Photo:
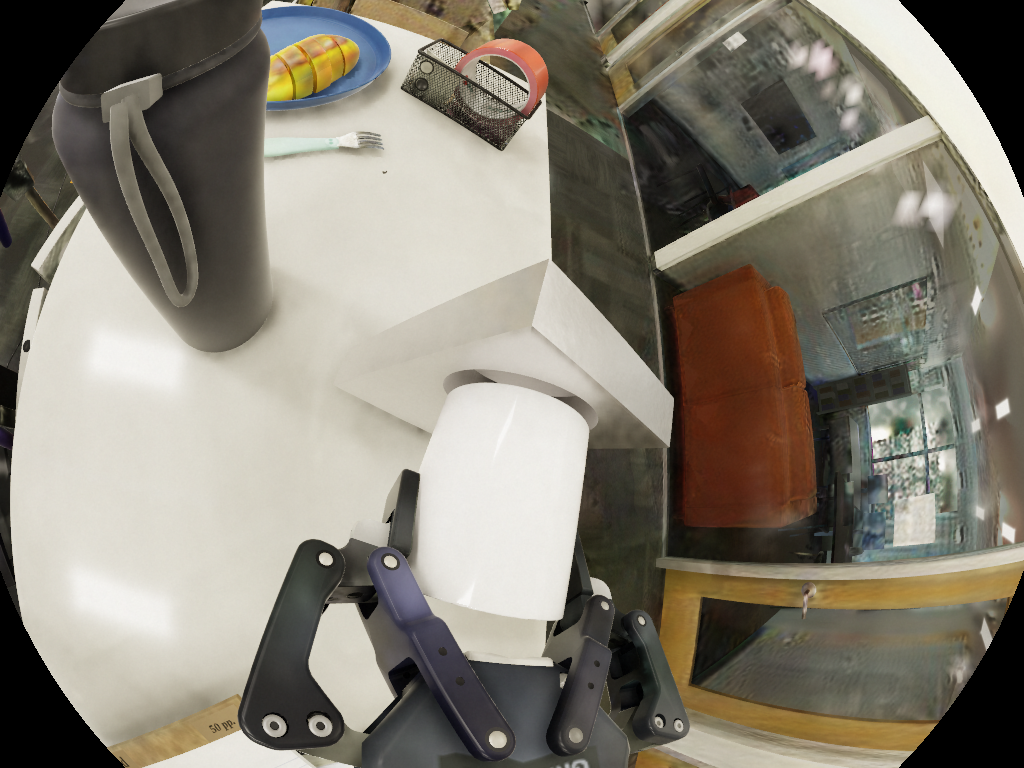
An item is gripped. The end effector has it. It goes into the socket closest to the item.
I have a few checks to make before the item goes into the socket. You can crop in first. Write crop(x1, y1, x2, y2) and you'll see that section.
crop(330, 310, 710, 690)
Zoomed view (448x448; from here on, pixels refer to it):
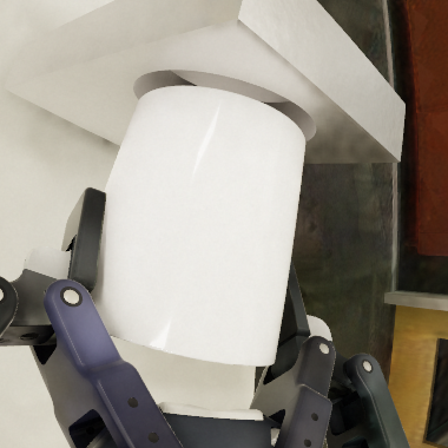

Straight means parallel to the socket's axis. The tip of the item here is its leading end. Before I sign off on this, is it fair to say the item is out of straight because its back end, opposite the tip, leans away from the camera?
No

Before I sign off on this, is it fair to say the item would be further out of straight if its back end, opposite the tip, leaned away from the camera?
No

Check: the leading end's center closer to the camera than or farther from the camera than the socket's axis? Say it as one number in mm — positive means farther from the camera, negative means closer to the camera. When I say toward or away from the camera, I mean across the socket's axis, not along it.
3.0
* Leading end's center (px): (220, 129)
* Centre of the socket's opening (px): (223, 114)
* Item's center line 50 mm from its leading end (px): (187, 258)
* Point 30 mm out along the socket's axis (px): (203, 191)
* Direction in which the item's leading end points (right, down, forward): [0.23, -0.86, 0.46]
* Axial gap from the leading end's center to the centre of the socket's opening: 4.9 mm
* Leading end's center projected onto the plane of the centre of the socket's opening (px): (223, 117)
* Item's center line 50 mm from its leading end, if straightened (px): (186, 258)
